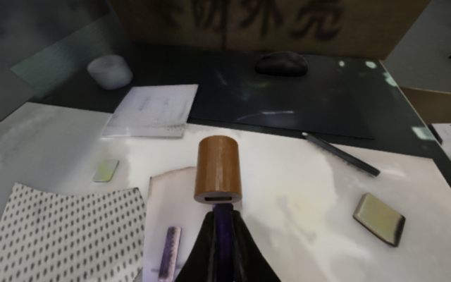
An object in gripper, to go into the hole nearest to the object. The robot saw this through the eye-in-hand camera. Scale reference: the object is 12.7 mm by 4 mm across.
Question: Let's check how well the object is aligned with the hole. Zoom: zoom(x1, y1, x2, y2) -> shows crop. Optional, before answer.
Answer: zoom(170, 132, 320, 282)
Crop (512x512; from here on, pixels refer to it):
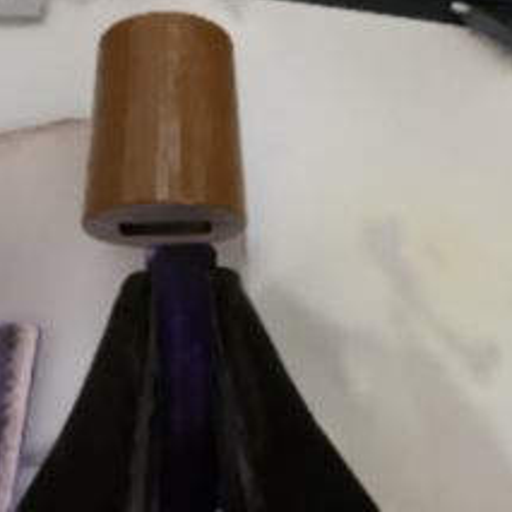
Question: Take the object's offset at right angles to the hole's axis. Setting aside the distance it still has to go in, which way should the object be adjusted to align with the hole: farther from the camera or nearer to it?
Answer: Farther
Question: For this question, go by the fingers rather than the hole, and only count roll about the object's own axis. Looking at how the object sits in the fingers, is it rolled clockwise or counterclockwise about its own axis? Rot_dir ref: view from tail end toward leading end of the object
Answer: clockwise
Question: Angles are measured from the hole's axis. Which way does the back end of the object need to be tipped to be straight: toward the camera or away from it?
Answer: The back end needs to be tipped toward the camera.
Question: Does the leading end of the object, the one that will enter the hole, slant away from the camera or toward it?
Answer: toward
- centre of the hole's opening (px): (165, 228)
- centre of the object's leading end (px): (180, 243)
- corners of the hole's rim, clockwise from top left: (116, 223), (212, 221), (210, 234), (121, 235)
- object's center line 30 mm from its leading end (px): (186, 442)
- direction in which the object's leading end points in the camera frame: [-0.04, -0.94, 0.34]
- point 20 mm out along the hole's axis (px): (164, 350)
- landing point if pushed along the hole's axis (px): (180, 223)
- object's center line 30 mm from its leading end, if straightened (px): (182, 455)
